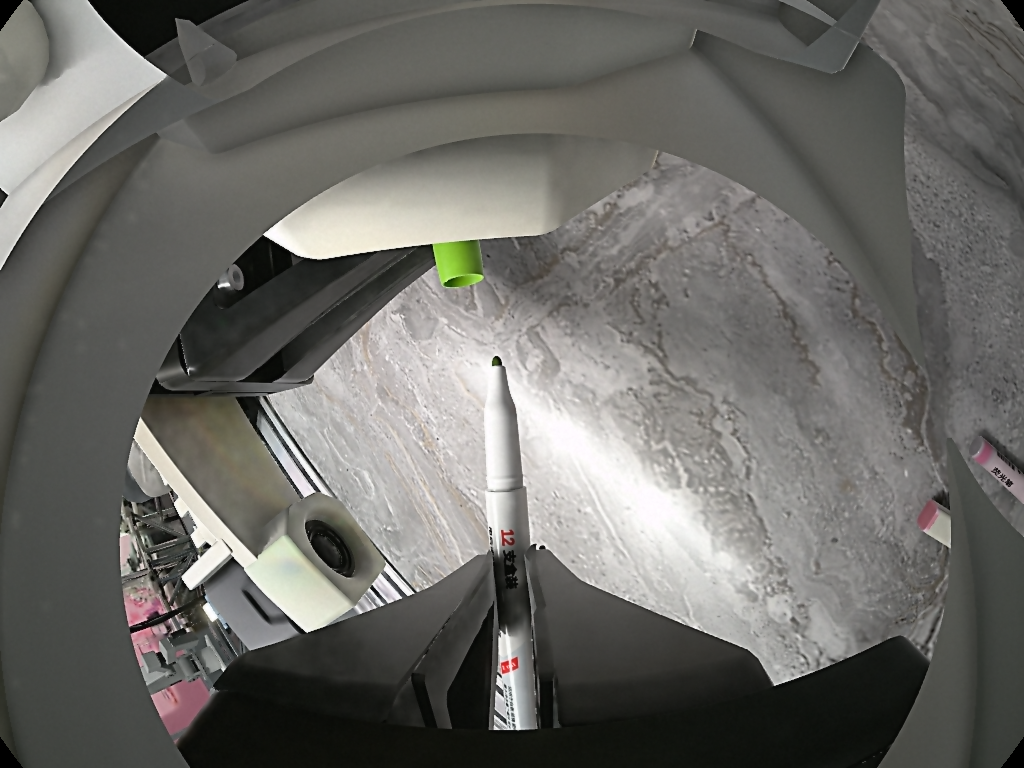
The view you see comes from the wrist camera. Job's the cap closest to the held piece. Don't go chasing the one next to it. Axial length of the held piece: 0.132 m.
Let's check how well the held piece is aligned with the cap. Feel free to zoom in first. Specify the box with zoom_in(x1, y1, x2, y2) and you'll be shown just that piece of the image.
zoom_in(340, 150, 640, 450)
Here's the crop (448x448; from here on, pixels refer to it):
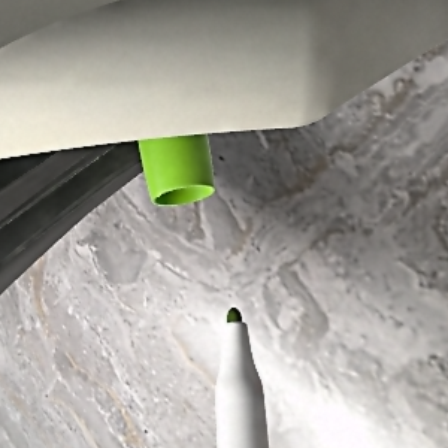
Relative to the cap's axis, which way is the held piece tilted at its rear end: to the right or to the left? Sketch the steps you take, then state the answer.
Leading end at [233, 307]
20 mm back along its center line: [242, 429]
If it were straight, that would be at [257, 426]
The difference has a component of 16.0 px to the left
At about 6.15 px/mm, that's 16.0 / 6.15 = 2.6 mm
Its rear end leans asin(2.6 / 20) = 7° that way, so its leading end points to the right
=> Left
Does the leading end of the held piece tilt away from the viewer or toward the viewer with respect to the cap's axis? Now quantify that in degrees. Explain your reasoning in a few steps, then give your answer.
If it were straight, the held piece would be seen about 85° from end-on
It's seen about 81° from end-on
Its rear end leans 85 - 81 = 4° toward the viewer, so its leading end points away from the viewer
=> Away, 4°
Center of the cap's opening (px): [183, 195]
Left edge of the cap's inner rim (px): [155, 201]
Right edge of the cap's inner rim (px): [211, 190]
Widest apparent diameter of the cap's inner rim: 56 px
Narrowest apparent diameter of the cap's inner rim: 15 px
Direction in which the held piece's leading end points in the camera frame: [-0.07, -0.99, 0.10]
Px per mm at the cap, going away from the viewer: 1.6
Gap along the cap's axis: 20.2 mm
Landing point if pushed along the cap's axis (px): [210, 190]
